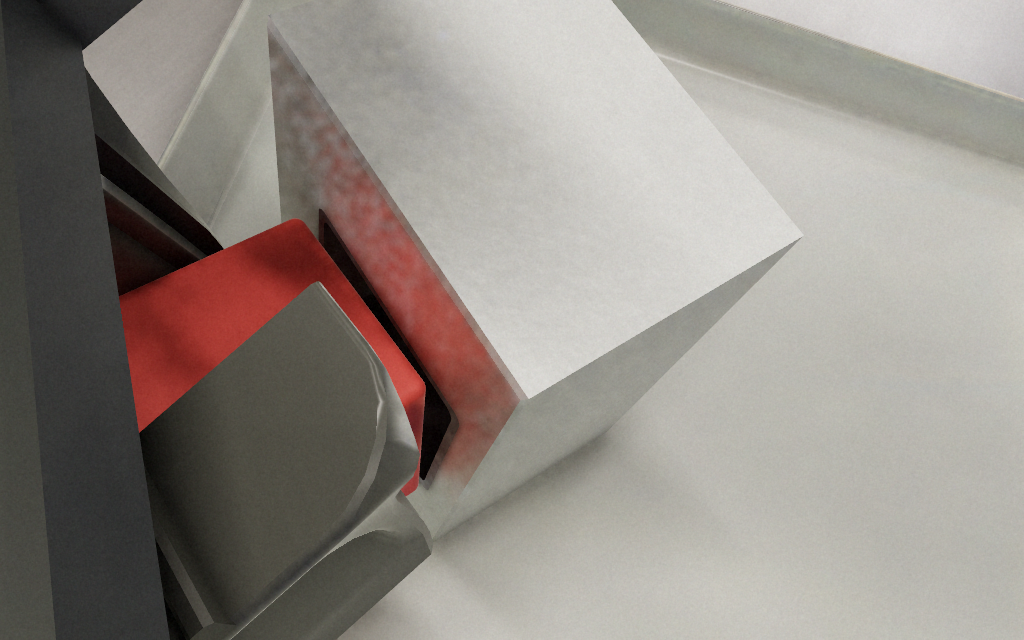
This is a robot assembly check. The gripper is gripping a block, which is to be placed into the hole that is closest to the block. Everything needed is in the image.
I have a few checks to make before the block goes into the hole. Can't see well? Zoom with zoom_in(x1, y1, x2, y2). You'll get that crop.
zoom_in(160, 90, 660, 590)
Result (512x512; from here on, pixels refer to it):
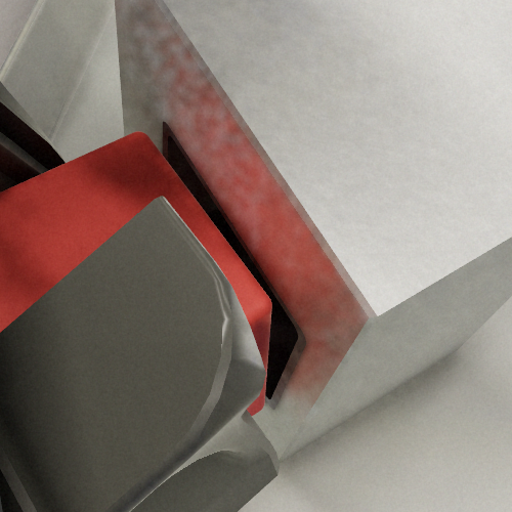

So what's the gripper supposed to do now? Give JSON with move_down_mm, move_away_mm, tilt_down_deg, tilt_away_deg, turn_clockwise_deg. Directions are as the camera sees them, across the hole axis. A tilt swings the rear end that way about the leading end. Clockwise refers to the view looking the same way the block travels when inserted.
{"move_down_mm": 1.5, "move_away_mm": 3.7, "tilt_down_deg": -1, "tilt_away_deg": 1, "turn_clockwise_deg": 9}
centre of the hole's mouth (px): (223, 278)
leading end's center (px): (209, 275)
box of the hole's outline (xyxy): [166, 131, 299, 402]
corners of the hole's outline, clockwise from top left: (168, 131), (299, 334), (269, 402), (166, 237)
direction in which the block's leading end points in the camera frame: [0.80, -0.45, 0.40]
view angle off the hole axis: 76°
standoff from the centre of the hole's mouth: 3 mm
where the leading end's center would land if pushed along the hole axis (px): (223, 267)
